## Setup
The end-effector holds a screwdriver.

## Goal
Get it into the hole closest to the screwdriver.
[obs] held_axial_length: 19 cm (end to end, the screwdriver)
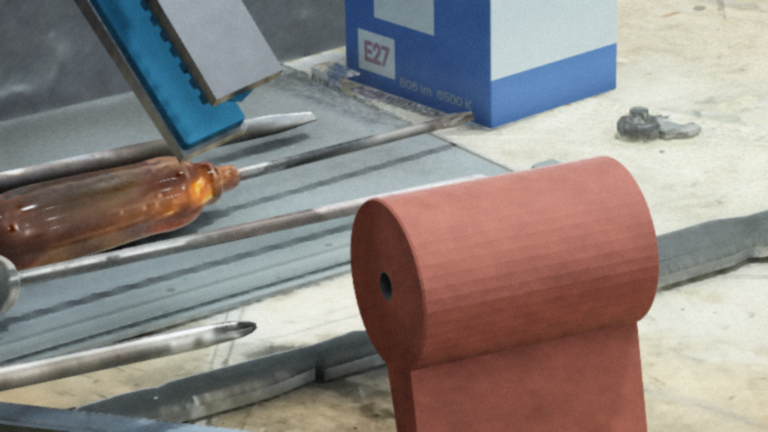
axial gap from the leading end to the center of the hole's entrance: 0.0330 m
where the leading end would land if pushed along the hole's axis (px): [390, 297]
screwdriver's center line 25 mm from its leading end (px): [152, 346]
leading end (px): [256, 325]
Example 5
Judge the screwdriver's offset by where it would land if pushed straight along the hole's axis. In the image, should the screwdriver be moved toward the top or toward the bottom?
Top
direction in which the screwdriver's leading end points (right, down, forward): [0.88, -0.17, 0.44]
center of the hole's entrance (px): [386, 285]
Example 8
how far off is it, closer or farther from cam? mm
closer, 1.3 mm
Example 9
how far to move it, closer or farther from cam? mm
farther, 1.3 mm
